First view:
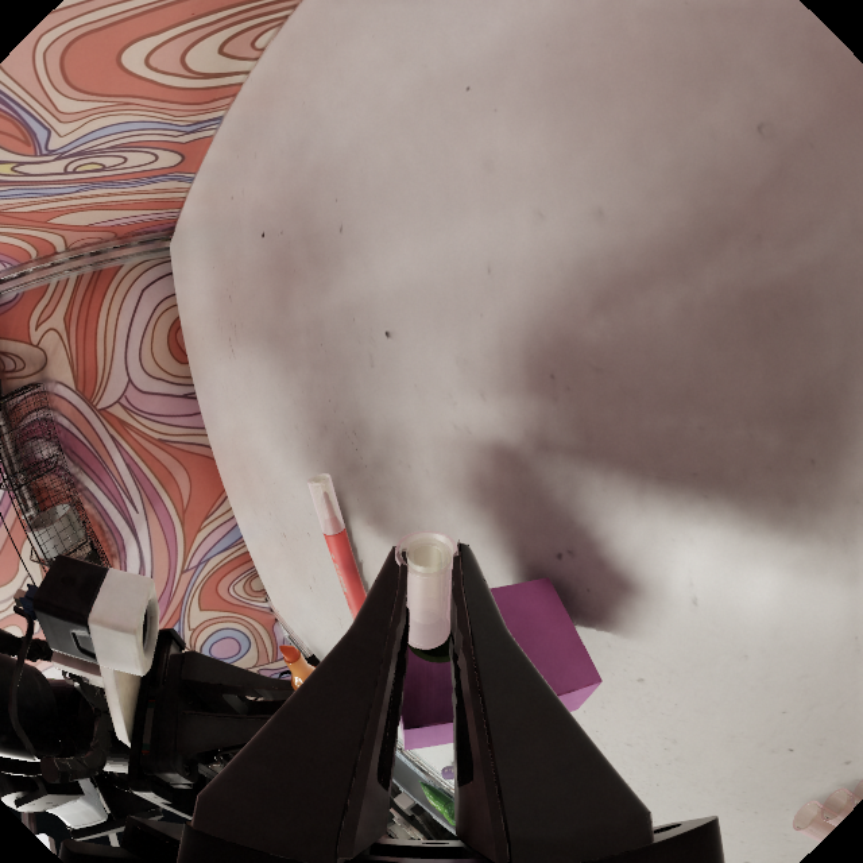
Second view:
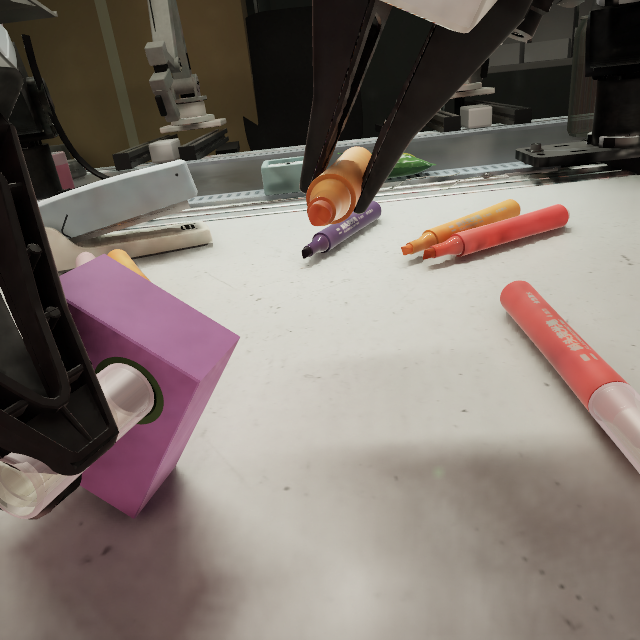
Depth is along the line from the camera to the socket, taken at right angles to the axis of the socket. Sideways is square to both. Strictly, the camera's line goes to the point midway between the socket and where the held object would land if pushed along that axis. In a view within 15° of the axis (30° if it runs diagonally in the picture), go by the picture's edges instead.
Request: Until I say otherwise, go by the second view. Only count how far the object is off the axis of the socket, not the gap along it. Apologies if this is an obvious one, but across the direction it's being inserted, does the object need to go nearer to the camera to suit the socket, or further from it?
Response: further
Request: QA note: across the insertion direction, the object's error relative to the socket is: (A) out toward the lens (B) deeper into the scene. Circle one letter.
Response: A
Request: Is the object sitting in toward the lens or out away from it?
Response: in
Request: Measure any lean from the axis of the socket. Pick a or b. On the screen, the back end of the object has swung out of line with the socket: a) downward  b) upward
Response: b
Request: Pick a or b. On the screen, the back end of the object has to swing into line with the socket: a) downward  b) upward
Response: a
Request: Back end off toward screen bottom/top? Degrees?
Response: Toward screen top, 2.4°
